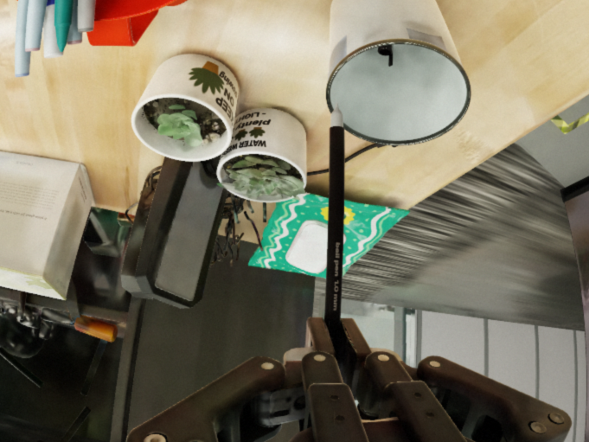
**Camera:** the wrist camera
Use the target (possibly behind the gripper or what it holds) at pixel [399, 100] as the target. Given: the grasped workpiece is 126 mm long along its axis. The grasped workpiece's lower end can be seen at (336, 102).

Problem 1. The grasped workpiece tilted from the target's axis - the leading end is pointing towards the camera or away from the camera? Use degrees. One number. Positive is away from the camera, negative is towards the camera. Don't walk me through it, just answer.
-18
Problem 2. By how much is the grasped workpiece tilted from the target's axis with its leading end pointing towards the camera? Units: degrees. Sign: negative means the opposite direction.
18
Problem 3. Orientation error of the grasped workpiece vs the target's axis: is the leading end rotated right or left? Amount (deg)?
1 deg right
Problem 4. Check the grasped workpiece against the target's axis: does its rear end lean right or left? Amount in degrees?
1 deg left
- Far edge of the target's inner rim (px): (398, 144)
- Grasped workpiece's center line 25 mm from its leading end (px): (337, 148)
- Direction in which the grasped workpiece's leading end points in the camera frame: [0.04, -1.00, 0.01]
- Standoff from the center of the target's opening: 2.7 mm
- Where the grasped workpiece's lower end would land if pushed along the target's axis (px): (336, 98)
